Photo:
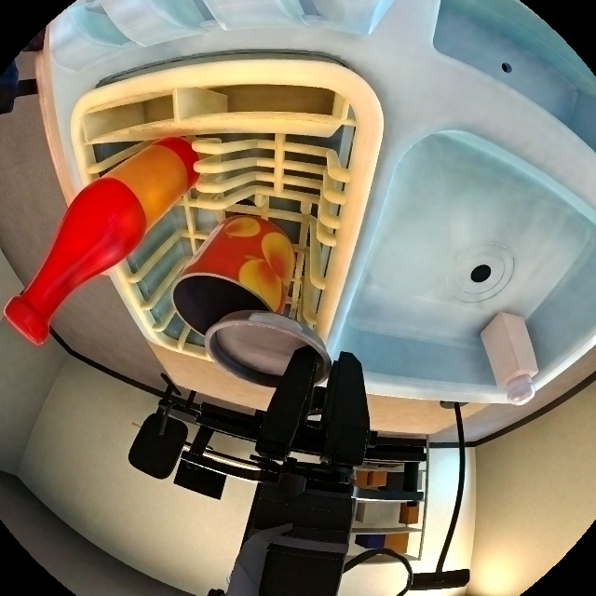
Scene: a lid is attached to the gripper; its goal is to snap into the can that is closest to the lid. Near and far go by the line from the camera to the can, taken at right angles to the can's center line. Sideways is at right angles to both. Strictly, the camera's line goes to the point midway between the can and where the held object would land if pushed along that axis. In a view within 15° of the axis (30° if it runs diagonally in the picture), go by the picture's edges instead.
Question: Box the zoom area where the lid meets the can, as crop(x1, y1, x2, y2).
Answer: crop(110, 140, 420, 450)
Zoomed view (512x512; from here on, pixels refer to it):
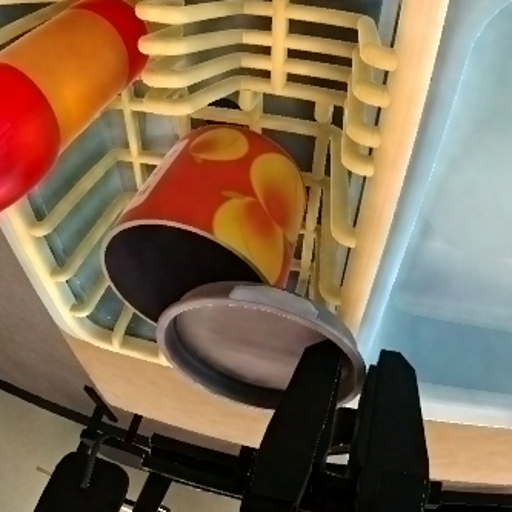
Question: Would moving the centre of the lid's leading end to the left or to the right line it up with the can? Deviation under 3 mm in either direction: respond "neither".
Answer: left
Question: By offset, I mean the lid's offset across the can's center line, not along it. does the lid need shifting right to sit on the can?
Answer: no
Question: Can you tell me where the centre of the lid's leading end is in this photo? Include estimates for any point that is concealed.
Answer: [263, 344]
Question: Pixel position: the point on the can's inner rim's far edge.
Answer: [177, 333]
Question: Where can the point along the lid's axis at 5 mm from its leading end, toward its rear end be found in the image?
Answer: [259, 357]
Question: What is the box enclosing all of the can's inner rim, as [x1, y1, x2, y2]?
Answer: [105, 223, 273, 342]
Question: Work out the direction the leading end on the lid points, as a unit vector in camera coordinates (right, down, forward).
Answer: [0.16, -0.71, 0.69]
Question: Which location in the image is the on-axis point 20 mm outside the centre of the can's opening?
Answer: [162, 342]
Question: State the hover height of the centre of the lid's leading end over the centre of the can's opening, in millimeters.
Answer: 10.0 mm
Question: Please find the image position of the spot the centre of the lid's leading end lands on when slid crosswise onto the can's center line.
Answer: [174, 316]
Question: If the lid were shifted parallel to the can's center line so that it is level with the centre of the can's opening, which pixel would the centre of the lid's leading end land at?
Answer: [270, 318]
